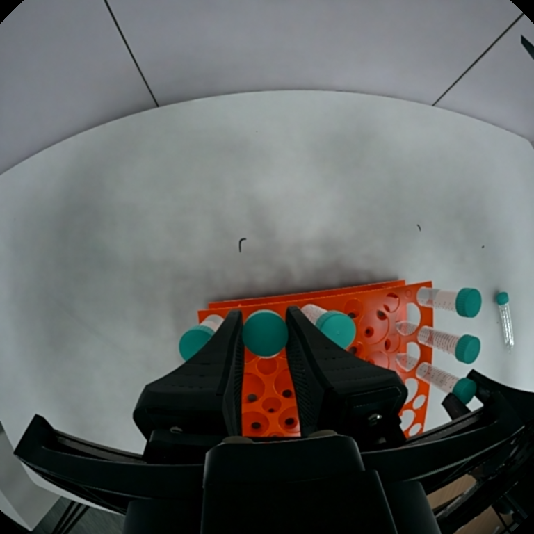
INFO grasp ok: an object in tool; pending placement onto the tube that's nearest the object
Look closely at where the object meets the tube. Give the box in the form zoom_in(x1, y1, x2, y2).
zoom_in(220, 280, 320, 380)
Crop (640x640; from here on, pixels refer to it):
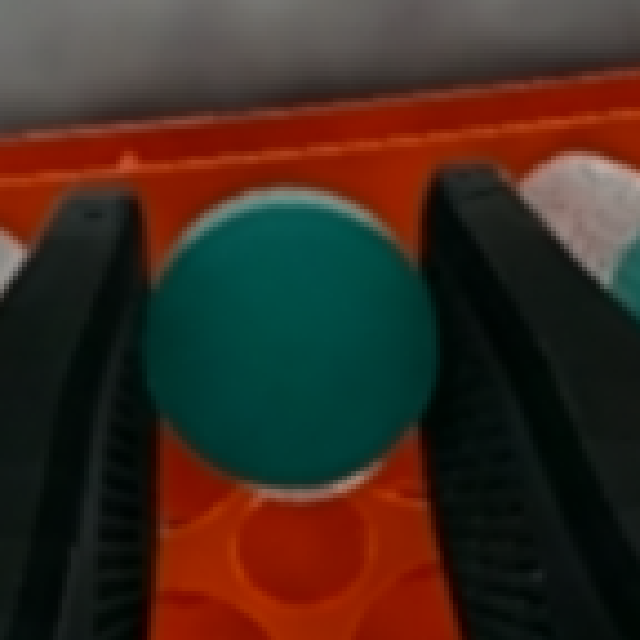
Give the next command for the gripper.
Swing the object's tail end 4 degrees down in the image, pivoting on its leading end. Shift the object 1 mm right and 7 mm down in the image. Then guide it straight on.
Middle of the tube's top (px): (301, 402)
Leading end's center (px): (287, 327)
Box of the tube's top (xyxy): [196, 302, 404, 500]
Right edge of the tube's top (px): (405, 400)
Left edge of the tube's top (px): (195, 403)
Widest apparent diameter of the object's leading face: 281 px
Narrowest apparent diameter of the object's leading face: 272 px
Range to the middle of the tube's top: 12.9 cm
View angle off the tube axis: 16 degrees
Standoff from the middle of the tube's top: 5 mm
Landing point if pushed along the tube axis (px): (284, 314)
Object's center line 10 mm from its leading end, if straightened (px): (294, 359)
